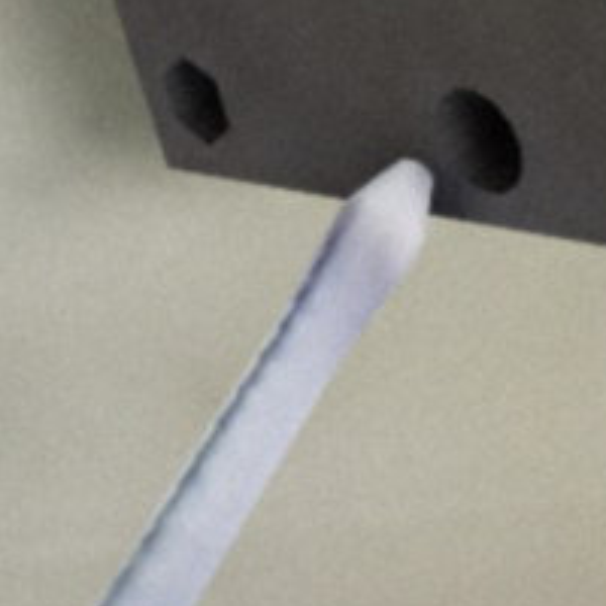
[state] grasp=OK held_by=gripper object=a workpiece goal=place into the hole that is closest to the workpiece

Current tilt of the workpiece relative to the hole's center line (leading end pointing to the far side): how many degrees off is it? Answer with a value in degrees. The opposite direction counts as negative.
7
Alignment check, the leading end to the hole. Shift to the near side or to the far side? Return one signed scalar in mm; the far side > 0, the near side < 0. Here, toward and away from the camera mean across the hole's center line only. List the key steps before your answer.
Leading end at [414, 174], hole at [479, 141]
Gap along the axis ≈ 0.7 mm
Pushed straight in, it lands at [419, 171]
Its miss has a component of 66.8 px to the far side
Scale that way ≈ 6.24 px/mm
Offset = 66.8 / 6.24 = 10.7 mm
So: -10.7
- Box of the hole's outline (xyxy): [437, 88, 522, 193]
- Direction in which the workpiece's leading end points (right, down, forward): [0.45, -0.67, 0.59]
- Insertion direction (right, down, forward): [0.73, -0.45, 0.53]
